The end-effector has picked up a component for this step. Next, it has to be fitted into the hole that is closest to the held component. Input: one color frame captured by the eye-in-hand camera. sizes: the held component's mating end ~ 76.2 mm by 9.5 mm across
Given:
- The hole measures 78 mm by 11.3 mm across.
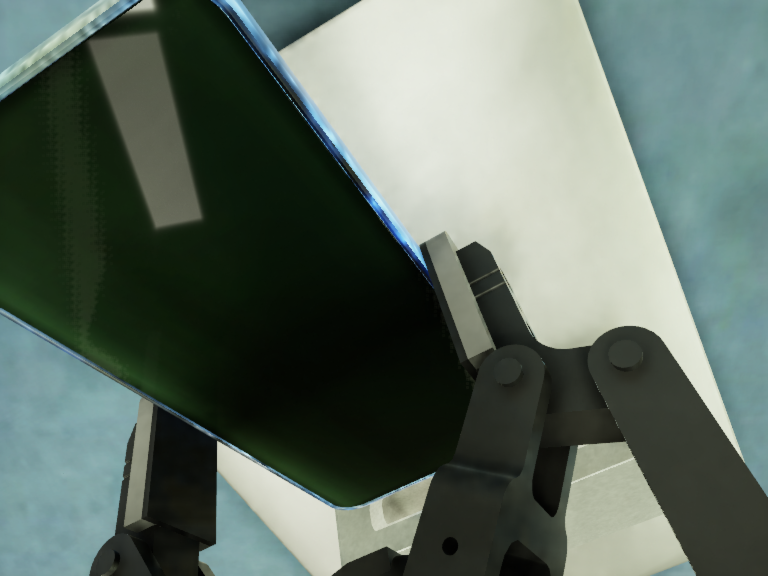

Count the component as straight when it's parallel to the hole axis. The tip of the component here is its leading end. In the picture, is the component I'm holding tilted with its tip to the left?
No
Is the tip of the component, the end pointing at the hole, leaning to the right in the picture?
Yes
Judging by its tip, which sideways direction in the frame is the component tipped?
Right
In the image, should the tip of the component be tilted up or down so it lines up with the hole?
down
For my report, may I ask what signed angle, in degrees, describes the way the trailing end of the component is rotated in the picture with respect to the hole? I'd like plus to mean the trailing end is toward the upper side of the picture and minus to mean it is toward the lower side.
-2.6°
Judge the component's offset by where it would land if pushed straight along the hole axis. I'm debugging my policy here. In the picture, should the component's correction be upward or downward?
Upward
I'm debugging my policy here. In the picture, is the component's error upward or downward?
Downward
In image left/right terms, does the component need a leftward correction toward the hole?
No
